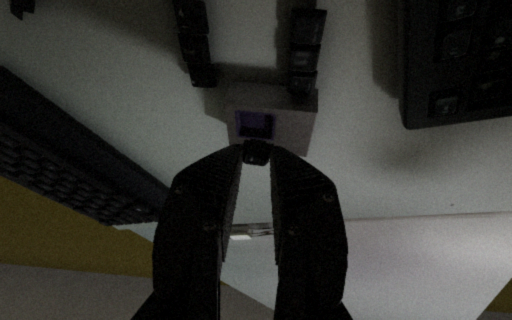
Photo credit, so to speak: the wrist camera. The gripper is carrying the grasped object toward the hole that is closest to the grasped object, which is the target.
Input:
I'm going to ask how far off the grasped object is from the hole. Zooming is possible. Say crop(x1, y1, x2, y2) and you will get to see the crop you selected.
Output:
crop(200, 100, 300, 200)
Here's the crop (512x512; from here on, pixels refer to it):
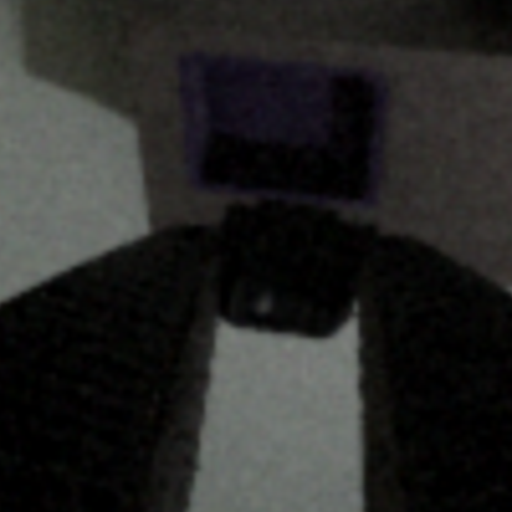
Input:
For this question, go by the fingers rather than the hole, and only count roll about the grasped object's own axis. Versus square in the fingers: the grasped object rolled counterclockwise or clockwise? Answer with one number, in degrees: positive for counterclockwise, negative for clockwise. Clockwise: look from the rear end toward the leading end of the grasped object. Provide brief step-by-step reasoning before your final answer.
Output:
Across its leading end, its midline runs from [250, 226] to [332, 238]
Square in the fingers, that would run from [250, 230] to [333, 234]
So it's rolled about 9° clockwise
So: -9
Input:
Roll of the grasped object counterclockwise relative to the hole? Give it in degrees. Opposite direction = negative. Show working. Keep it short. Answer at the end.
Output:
Across its leading end, its midline runs from [250, 226] to [332, 238]
Matched to the hole, that would run from [250, 231] to [333, 233]
So it's rolled about 10° clockwise
So: -10
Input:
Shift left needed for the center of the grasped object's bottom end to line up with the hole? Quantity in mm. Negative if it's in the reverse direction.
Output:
3.4
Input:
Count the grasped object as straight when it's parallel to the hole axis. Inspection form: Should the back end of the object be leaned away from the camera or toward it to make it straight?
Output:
The back end should be leaned 5° away from the camera.
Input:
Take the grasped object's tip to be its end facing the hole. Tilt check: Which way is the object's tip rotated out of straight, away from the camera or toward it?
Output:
The tip is rotated 5° away from the camera.
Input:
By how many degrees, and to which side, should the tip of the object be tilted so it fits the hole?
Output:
6° to the right
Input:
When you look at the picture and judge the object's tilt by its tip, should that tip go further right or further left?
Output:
The tip should go further right.
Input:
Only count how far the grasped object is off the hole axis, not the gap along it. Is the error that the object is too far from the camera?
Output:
No
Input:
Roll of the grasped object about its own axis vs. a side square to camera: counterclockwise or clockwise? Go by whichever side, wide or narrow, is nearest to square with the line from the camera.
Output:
clockwise
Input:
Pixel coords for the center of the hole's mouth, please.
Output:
[282, 134]
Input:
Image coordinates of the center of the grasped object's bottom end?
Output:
[291, 232]
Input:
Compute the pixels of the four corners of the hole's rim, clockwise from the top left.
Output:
[190, 61], [375, 79], [367, 201], [199, 183]
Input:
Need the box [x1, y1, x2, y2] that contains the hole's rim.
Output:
[190, 61, 375, 201]
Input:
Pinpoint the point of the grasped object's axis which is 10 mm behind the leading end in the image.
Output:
[289, 295]
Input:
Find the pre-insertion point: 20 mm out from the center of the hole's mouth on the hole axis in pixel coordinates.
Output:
[260, 251]
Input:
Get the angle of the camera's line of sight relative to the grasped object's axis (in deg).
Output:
47
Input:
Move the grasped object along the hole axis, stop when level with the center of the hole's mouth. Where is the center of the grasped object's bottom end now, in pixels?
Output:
[315, 99]
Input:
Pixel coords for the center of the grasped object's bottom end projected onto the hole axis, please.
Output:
[257, 265]
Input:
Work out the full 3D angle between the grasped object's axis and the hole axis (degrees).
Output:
7
